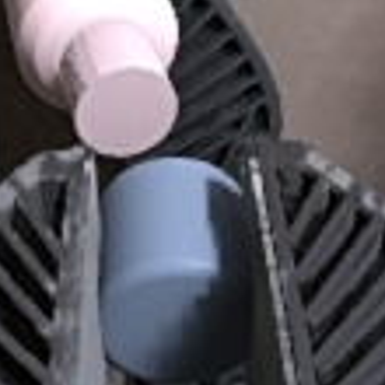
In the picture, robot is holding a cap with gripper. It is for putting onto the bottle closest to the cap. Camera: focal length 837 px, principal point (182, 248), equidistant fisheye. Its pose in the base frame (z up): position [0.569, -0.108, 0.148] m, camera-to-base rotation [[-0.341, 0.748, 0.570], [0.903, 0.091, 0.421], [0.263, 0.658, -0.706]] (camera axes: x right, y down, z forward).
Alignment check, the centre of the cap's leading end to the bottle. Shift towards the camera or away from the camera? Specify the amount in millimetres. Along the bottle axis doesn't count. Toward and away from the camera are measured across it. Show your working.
Leading end at (172, 217), bottle at (126, 113)
Gap along the axis ≈ 16.2 mm
Pushed straight on, it lands at (135, 125)
Its miss has a component of 14.4 px away from the camera
Scale that way ≈ 7.35 px/mm
Offset = 14.4 / 7.35 = 2.0 mm
Answer: 2.0 mm towards
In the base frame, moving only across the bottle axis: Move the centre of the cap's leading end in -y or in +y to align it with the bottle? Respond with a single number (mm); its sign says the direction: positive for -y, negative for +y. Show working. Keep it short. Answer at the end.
Move right ≈ -0.4 mm, along [-0.60, 0.80, 0.00]
Move away from the camera ≈ -2.0 mm, along [0.80, 0.60, 0.00]
y: -0.4 × 0.8 + -2.0 × 0.6 = -1.5 mm
Answer: 1.5
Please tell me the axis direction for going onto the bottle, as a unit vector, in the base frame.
[0.00, 0.00, -1.00]
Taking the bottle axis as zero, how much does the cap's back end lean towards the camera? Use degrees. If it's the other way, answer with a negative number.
5
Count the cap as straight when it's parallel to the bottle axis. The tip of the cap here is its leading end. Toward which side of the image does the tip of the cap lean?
Right
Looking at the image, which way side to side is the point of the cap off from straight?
Right
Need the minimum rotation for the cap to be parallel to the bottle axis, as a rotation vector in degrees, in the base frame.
[-13, -3, 0]
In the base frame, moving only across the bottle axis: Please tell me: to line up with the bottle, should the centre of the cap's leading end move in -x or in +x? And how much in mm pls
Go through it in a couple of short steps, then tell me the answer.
Move right ≈ -0.4 mm, along [-0.60, 0.80, 0.00]
Move away from the camera ≈ -2.0 mm, along [0.80, 0.60, 0.00]
x: -0.4 × -0.6 + -2.0 × 0.8 = -1.4 mm
Answer: 1.4 mm -x
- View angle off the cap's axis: 39°
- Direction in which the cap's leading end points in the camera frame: [-0.04, -0.66, 0.75]
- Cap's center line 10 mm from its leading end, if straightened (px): (201, 289)
